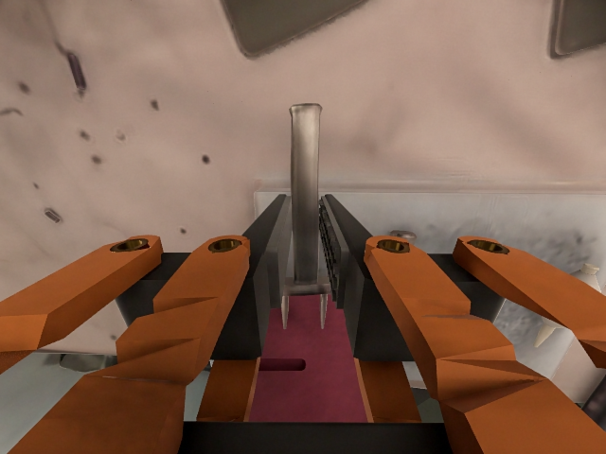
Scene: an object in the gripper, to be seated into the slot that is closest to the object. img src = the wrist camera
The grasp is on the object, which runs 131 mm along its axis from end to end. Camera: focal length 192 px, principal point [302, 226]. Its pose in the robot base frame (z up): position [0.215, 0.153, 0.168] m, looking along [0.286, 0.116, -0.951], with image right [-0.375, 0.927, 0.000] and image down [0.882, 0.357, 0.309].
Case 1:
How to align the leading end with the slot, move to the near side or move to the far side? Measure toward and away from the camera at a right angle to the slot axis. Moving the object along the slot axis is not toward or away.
near side
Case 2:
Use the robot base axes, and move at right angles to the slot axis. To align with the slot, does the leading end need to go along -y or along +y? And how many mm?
-y, 12.8 mm
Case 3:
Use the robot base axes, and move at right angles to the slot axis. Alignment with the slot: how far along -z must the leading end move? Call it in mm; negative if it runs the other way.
-16.7
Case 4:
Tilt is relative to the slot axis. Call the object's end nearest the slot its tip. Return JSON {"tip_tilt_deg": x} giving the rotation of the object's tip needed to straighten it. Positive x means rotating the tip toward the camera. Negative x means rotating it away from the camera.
{"tip_tilt_deg": -7}
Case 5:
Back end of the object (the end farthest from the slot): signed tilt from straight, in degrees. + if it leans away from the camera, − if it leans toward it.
7°
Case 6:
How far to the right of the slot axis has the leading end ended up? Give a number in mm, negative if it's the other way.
14.9
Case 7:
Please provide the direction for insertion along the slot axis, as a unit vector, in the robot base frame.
[0.93, 0.37, 0.00]
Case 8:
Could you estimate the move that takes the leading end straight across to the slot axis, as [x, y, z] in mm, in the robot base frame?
[5.1, -12.8, 16.7]
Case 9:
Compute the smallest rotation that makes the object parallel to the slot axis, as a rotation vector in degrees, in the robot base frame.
[-3, 6, 0]
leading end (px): [303, 328]
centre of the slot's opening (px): [279, 364]
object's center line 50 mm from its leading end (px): [303, 255]
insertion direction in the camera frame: [0.00, 0.95, 0.31]
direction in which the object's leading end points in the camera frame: [0.00, 0.98, 0.19]
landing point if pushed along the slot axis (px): [303, 339]
